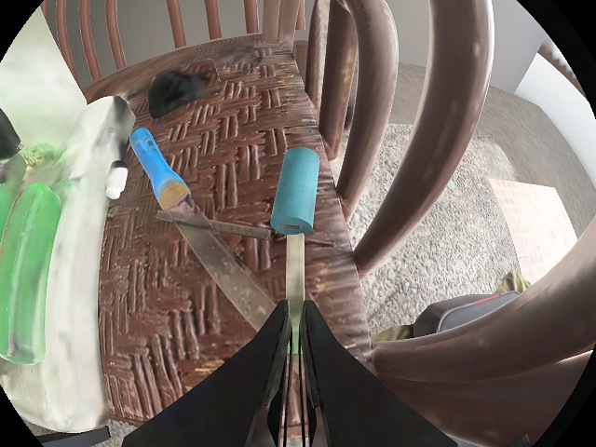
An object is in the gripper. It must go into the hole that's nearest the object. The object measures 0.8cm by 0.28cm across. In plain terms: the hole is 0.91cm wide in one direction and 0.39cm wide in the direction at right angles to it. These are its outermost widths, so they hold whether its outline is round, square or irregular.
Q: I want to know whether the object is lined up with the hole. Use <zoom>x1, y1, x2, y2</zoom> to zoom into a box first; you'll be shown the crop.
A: <zoom>250, 200, 350, 300</zoom>
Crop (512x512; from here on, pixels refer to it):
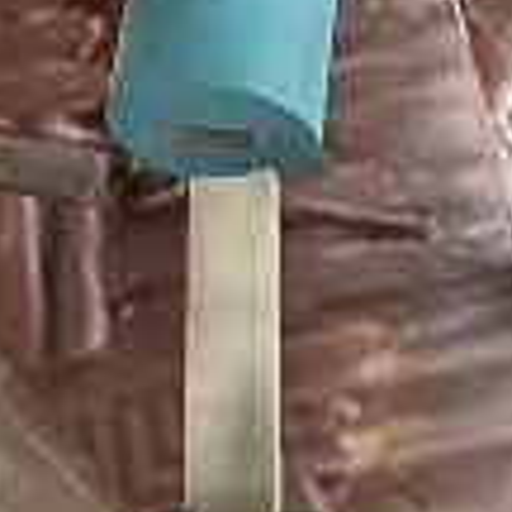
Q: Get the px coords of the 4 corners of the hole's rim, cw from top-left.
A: (162, 120), (258, 131), (258, 149), (165, 139)
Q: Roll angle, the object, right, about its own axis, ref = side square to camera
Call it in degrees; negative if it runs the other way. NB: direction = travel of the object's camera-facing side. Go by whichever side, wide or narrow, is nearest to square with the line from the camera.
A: -15
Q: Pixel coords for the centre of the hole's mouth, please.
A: (210, 135)
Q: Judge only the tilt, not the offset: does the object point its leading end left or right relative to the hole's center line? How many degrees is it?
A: Left, 7°
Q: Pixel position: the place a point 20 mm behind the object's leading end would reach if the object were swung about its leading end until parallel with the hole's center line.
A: (204, 380)
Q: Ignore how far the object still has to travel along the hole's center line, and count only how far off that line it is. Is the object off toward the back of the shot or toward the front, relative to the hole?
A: Toward the back
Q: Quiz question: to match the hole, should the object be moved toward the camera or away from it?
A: Toward it
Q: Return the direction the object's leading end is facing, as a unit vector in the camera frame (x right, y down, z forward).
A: [0.00, -0.90, 0.45]
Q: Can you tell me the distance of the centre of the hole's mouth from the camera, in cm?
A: 11.4 cm
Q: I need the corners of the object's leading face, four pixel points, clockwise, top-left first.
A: (190, 177), (270, 168), (277, 180), (198, 188)
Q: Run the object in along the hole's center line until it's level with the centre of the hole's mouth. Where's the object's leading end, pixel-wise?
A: (238, 149)
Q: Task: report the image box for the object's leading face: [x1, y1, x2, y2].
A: [190, 168, 277, 188]
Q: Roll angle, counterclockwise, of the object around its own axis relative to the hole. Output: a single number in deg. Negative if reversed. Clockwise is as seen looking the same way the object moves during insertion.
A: 13
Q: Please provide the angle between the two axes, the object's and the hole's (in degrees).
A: 7°
